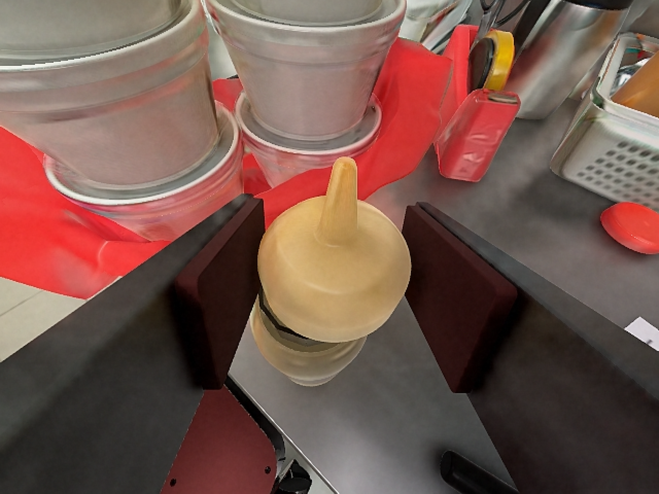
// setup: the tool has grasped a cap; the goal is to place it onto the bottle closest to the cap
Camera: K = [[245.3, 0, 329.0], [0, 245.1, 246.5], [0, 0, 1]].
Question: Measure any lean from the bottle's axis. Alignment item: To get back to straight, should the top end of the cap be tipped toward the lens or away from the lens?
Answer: The top end should be tipped 6° toward the lens.

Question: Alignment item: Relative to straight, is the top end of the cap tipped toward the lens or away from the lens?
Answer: The top end is tipped 6° away from the lens.

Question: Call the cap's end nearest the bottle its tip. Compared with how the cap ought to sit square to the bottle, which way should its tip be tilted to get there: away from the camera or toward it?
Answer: Away from the camera

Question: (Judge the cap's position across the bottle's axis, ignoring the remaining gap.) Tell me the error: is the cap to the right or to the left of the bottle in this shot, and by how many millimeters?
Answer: To the right, 6.7 millimeters
